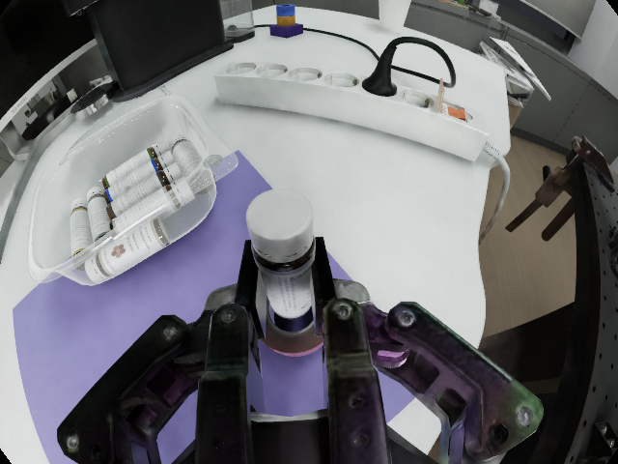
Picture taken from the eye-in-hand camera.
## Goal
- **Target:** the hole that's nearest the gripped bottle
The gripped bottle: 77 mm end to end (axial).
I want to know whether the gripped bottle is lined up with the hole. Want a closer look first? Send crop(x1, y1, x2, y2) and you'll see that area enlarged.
crop(230, 190, 390, 350)
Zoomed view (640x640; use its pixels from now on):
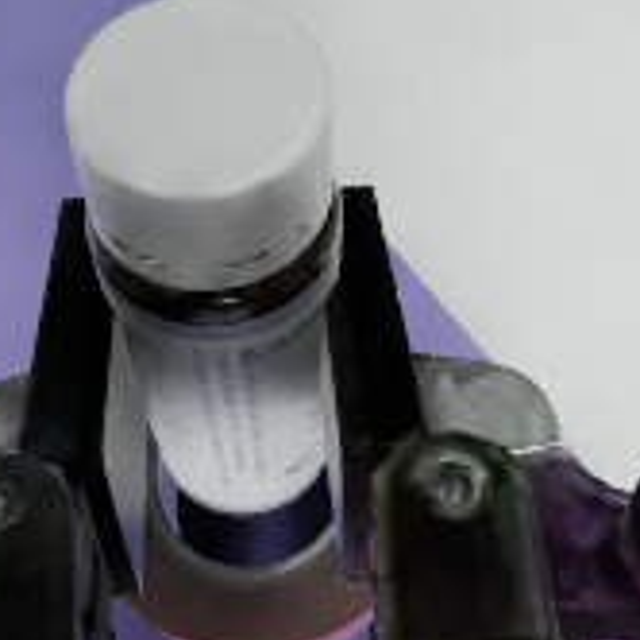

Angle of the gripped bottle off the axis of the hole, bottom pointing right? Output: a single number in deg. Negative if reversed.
-1

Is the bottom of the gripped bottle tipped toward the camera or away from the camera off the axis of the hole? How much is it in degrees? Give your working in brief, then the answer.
Bottom at [245, 441]
50 mm back along its center line: [219, 261]
If it were straight, that would be at [218, 299]
The difference has a component of 38.4 px away from the camera
At about 9.36 px/mm, that's 38.4 / 9.36 = 4.1 mm
Its tail end leans asin(4.1 / 50) = 5° that way, so its bottom points toward the camera
Answer: Toward, 5 degrees

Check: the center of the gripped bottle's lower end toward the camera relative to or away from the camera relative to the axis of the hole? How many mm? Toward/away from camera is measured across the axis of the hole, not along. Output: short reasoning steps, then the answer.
Bottom at [245, 441], hole at [251, 473]
Gap along the axis ≈ 1.5 mm
Pushed straight in, it lands at [246, 444]
Its miss has a component of 29.8 px away from the camera
Scale that way ≈ 6.81 px/mm
Offset = 29.8 / 6.81 = 4.4 mm
Answer: Away, 4.4 mm

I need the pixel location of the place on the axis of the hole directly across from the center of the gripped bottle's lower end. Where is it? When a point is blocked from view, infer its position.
[250, 471]
